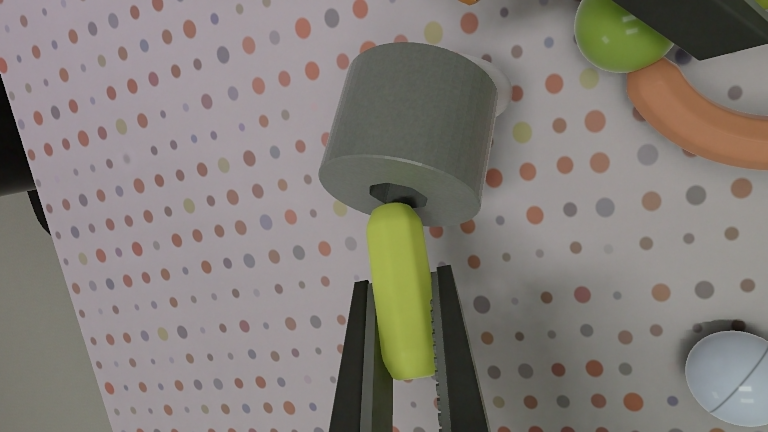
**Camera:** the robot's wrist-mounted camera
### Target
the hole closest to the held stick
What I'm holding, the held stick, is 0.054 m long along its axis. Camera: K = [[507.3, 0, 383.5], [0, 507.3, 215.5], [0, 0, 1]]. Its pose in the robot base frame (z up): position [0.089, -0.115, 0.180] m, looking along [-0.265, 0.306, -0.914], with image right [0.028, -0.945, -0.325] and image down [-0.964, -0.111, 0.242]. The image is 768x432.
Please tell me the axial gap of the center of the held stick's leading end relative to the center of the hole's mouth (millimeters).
2.9 mm
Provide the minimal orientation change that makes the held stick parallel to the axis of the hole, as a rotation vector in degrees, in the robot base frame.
[-11, 4, -15]
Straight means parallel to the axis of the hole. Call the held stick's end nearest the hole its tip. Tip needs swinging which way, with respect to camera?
Toward the camera.
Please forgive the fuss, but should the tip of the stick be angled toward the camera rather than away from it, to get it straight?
Yes
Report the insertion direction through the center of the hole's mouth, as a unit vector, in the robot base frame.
[0.81, 0.00, -0.59]
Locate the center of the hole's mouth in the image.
(397, 196)
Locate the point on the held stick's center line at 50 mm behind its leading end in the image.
(413, 365)
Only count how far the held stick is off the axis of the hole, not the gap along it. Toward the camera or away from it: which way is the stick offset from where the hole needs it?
Away
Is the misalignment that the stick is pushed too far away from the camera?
Yes
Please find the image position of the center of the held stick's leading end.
(391, 208)
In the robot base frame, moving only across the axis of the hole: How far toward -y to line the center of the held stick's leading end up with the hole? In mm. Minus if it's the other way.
2.7
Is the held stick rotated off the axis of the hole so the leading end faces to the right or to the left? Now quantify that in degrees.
Left, 20°
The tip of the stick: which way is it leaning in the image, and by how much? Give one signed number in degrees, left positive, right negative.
20°
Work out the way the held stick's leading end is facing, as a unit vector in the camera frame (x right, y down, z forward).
[-0.13, -0.93, 0.34]
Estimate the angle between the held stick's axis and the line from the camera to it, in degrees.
69°
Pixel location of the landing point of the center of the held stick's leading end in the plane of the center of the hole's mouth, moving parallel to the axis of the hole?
(392, 200)
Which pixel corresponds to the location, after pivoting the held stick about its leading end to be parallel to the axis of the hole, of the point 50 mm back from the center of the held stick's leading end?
(355, 363)
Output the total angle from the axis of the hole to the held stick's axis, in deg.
20°
